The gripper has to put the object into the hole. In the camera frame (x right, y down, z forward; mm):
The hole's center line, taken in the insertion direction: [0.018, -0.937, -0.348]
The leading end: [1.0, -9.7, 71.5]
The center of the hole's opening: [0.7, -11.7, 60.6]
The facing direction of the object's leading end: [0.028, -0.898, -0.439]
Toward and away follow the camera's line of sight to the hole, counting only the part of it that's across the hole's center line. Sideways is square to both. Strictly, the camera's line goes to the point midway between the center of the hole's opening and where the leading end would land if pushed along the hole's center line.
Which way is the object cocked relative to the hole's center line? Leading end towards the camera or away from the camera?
Towards
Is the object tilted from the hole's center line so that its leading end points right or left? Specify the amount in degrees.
Right, 1°
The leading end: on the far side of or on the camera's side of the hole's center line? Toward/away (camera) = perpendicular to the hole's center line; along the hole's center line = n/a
Far side
